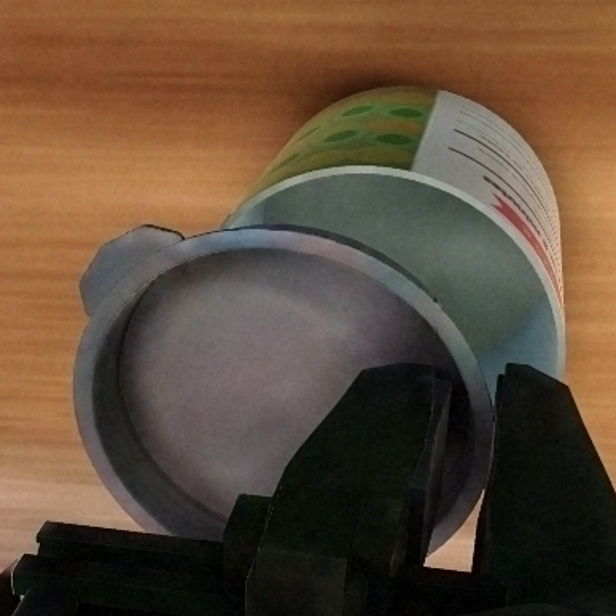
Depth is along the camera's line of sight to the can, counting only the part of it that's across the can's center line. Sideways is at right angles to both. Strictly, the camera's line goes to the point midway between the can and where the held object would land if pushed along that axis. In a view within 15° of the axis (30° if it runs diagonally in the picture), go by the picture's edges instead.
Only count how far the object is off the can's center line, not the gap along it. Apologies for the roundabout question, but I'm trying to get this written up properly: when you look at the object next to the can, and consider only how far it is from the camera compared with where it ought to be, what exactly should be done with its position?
Move it closer to the camera

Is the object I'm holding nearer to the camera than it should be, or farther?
It's farther than it should be.

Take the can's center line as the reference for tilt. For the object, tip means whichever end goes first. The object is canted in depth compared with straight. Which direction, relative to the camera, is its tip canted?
Toward the camera

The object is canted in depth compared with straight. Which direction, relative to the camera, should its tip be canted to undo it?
Away from the camera

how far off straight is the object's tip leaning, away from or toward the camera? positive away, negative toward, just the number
-2°

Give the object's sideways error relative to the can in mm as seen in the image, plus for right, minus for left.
-9.2 mm
